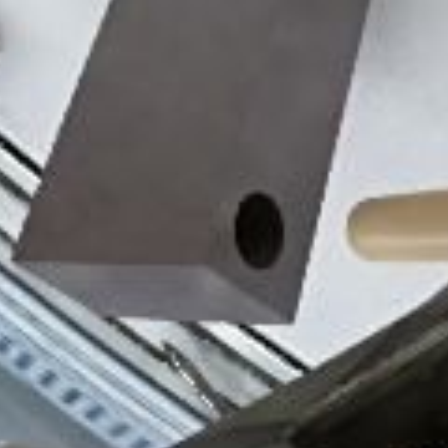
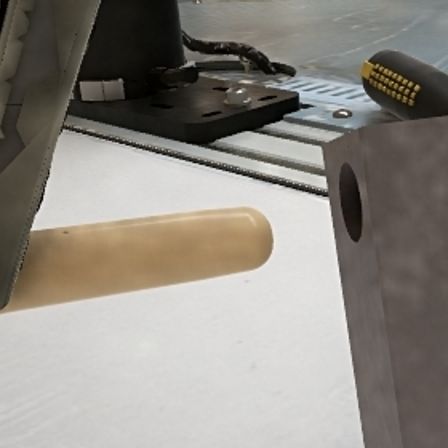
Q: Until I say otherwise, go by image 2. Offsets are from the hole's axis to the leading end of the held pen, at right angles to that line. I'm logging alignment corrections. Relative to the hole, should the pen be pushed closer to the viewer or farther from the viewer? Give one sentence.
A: It should be pushed closer to the viewer.
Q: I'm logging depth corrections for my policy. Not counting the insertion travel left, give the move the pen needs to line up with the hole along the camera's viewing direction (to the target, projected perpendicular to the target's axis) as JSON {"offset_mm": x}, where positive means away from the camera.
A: {"offset_mm": -8}
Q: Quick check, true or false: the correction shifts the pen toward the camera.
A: True
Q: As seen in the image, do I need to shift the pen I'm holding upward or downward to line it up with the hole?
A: upward
